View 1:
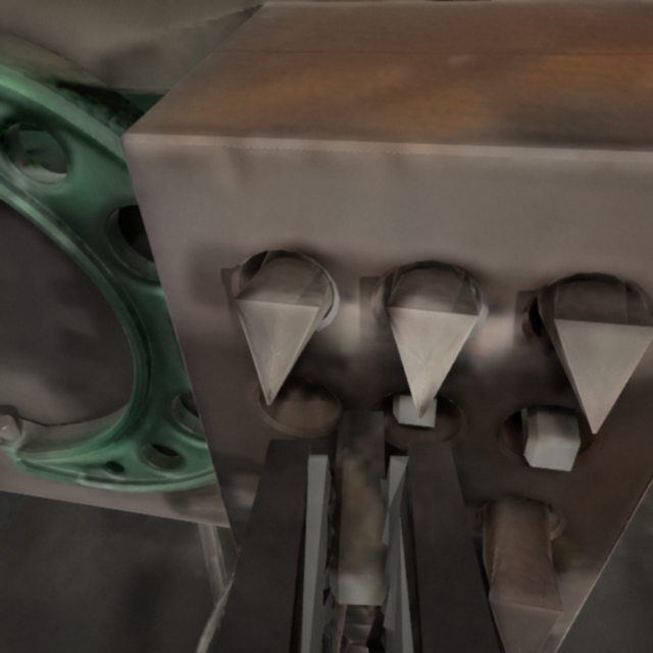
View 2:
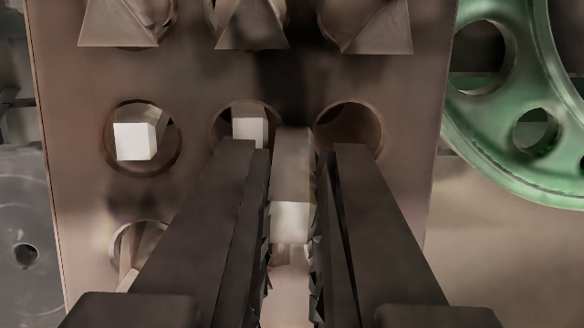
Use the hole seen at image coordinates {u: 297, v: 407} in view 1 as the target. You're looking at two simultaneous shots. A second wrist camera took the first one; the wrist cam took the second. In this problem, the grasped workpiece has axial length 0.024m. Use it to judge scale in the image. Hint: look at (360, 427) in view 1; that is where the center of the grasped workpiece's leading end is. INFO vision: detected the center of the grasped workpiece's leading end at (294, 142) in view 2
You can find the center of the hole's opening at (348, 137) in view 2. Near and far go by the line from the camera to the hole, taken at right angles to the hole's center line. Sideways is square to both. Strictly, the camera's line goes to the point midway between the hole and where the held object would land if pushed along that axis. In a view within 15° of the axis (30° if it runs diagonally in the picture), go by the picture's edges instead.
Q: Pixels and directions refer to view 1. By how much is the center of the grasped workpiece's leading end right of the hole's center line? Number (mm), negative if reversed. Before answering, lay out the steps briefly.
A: Leading end at (360, 427), hole at (297, 407)
Gap along the axis ≈ 2.1 mm
Pushed straight in, it lands at (363, 415)
Its miss has a component of 65.0 px right
Scale that way ≈ 7.13 px/mm
Offset = 65.0 / 7.13 = 9.1 mm
So: +9.1
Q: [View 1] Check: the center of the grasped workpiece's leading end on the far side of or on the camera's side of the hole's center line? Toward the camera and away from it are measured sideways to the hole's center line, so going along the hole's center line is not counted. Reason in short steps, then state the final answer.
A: View 1: leading end at (360, 427), hole at (297, 407)
View 2: leading end at (294, 142), hole at (348, 137)
Let g be the gap along the axis, d the offset away from view 1's camera, and s the offset to the right in view 1
s ≈ 9.1 mm
In view 1 it looks 0.0 mm out along the axis: 0.78 g + 0.62 d - 0.04 s = 0.0
In view 2 it looks -4.7 mm out along the axis: 0.38 g - 0.57 d - 0.73 s = -4.7
Solving: g = 2.1 mm, d = -2.0 mm
So: Camera's side
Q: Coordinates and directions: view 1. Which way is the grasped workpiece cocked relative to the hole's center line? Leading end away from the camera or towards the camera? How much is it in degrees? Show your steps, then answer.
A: If it were straight, the grasped workpiece would be seen about 52° from end-on
It's seen about 44° from end-on
Its rear end leans 52 - 44 = 8° towards the camera, so its leading end points away from the camera
So: 8° away
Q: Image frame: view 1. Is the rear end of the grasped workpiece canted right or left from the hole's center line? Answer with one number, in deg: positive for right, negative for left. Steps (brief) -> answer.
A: Leading end at (360, 427)
20 mm back along its center line: (358, 558)
If it were straight, that would be at (332, 567)
The difference has a component of 21.8 px right
At about 9.14 px/mm, that's 21.8 / 9.14 = 2.4 mm
Its rear end leans asin(2.4 / 20) = 7° that way, so its leading end points left
So: +7
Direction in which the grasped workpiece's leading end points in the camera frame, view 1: [0.06, -0.57, 0.82]
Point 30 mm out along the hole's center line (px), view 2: (410, 215)
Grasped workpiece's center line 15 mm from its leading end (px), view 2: (292, 188)
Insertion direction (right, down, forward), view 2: [-0.13, -0.34, 0.93]
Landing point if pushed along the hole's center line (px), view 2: (292, 138)
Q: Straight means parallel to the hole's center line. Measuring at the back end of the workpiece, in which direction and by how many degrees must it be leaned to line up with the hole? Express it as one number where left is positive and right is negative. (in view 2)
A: -11°
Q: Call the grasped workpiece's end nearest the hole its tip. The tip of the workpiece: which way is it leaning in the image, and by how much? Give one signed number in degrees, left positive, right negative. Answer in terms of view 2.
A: -11°
